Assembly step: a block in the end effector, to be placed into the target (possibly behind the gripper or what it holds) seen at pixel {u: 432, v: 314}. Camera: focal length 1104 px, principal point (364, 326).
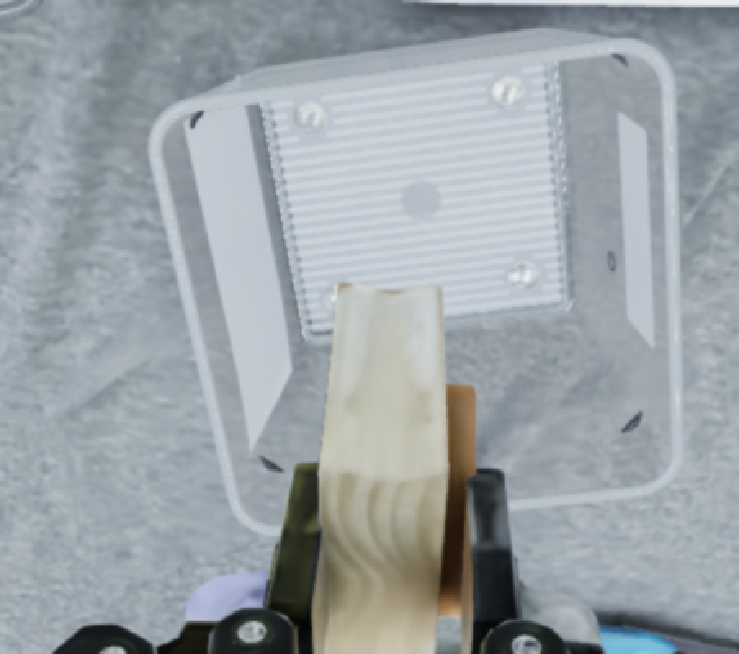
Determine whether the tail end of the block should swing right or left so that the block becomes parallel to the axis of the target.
Right

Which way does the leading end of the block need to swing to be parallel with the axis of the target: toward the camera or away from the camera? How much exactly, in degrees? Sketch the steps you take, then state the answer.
Leading end at (386, 385)
50 mm back along its center line: (379, 580)
If it were straight, that would be at (388, 532)
The difference has a component of 51.9 px away from the camera
At about 5.06 px/mm, that's 51.9 / 5.06 = 10.3 mm
Its tail end leans asin(10.3 / 50) = 12° that way, so its leading end points toward the camera
=> 12° away

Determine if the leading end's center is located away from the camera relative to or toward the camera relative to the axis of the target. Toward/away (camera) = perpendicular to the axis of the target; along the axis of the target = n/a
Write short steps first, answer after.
Leading end at (386, 385), target at (432, 314)
Gap along the axis ≈ 10.0 mm
Pushed straight in, it lands at (386, 362)
Its miss has a component of 45.4 px away from the camera
Scale that way ≈ 4.36 px/mm
Offset = 45.4 / 4.36 = 10.4 mm
=> Away

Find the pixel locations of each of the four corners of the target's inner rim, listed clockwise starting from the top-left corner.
(151, 117), (662, 46), (674, 484), (246, 532)

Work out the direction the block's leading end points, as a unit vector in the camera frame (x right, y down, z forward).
[0.04, -0.60, 0.80]

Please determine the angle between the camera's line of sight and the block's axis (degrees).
40

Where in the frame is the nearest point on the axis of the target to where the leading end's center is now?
(434, 335)

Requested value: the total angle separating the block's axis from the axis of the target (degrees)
12
